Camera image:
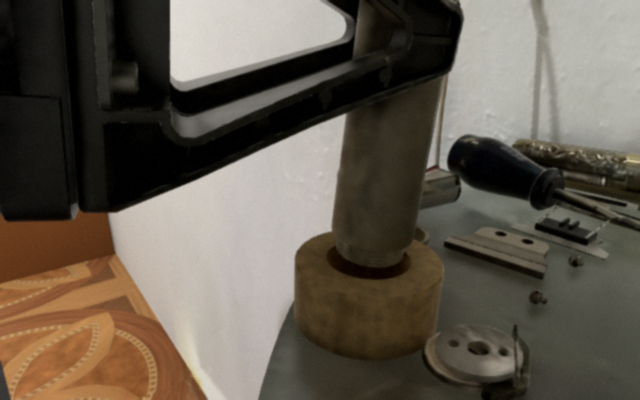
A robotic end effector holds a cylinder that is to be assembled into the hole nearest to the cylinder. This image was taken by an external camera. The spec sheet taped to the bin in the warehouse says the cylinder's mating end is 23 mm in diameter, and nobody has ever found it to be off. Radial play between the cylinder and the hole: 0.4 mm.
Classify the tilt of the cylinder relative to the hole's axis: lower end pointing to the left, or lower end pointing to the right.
Left
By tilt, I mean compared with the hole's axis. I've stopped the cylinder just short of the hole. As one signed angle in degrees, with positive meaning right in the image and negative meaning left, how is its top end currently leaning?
4°
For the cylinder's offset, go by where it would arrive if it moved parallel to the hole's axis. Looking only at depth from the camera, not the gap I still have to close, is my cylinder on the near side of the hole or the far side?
It's on the far side.
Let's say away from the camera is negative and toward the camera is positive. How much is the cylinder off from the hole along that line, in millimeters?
-1.9 mm
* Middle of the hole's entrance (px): (368, 258)
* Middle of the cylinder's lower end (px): (369, 250)
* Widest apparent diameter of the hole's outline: 85 px
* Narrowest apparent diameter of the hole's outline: 39 px
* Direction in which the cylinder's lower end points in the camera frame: [-0.10, 0.92, 0.38]
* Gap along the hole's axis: 1.3 mm
